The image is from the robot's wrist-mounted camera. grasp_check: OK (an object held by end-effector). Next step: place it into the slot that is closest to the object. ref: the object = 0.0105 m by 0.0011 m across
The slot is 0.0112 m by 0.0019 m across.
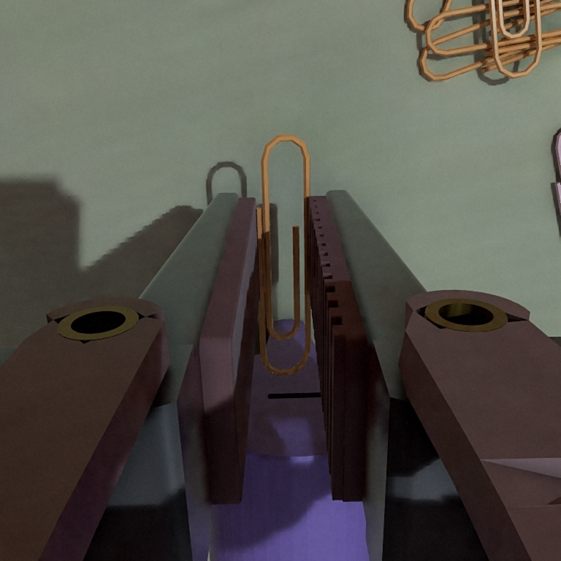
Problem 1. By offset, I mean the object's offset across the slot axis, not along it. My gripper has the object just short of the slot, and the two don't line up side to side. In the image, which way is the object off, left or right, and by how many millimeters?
Left, 1.6 mm
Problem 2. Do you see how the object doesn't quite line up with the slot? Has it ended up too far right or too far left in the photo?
It's ended up too far left.
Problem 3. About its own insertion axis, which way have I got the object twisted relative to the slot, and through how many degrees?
Counterclockwise, through 14 degrees.
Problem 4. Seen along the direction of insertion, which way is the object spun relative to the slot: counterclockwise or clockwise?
It's spun counterclockwise.
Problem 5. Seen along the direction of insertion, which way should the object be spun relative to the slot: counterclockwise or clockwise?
It should be spun clockwise.
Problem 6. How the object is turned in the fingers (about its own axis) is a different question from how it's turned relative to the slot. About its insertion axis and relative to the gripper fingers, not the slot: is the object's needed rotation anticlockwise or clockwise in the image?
clockwise
